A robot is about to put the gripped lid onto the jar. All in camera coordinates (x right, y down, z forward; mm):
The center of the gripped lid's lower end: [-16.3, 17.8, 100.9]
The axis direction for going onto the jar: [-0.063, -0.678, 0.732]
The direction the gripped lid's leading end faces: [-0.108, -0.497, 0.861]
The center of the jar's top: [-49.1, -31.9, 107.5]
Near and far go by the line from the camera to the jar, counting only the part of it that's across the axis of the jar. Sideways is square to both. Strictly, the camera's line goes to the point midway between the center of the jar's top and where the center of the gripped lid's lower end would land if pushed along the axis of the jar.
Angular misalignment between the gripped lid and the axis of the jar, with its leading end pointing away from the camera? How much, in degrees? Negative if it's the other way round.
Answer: +12.8
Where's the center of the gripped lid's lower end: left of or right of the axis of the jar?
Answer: right
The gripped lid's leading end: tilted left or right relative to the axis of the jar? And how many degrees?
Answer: right, 2.4°
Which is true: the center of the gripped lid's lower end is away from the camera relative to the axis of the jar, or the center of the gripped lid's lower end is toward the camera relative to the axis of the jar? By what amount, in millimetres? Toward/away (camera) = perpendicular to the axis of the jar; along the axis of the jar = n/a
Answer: away, 17.8 mm
